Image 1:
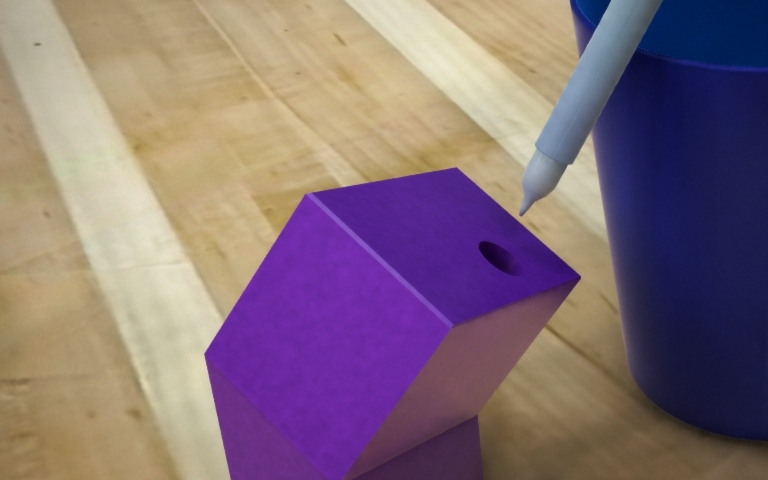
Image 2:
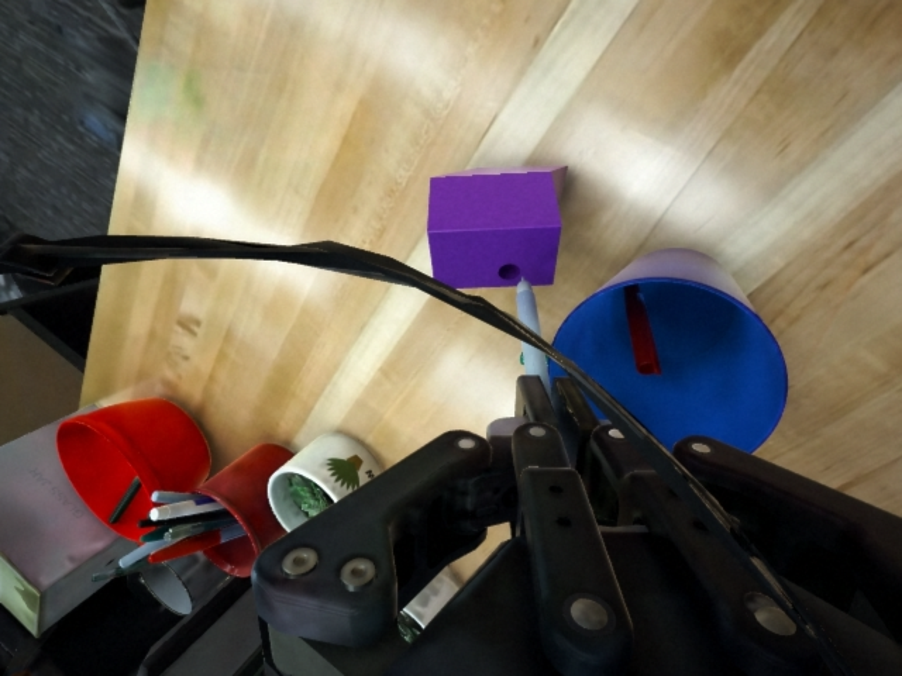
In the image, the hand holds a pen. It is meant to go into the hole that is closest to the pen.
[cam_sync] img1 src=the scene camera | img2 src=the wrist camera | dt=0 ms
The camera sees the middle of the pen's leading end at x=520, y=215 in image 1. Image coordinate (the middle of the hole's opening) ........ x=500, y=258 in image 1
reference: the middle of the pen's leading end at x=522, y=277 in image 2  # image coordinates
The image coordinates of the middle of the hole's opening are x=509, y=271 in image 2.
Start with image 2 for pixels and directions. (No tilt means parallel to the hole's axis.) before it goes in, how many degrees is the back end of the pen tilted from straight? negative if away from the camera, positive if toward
+7.2°
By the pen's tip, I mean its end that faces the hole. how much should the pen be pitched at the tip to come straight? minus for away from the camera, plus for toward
+7.2°
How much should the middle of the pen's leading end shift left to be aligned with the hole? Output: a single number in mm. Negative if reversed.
6
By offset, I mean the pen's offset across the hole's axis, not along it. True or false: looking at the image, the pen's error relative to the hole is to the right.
True
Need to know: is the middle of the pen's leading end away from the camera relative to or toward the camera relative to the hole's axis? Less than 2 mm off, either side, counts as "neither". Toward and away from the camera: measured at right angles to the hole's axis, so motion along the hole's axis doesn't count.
Toward
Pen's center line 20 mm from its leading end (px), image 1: x=568, y=126
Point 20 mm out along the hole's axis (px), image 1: x=560, y=177
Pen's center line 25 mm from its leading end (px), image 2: x=528, y=314
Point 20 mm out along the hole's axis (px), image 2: x=512, y=304
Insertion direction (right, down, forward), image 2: [0.01, -0.79, 0.61]
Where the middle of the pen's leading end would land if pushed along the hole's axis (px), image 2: x=521, y=266
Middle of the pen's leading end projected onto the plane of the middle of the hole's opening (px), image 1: x=500, y=243
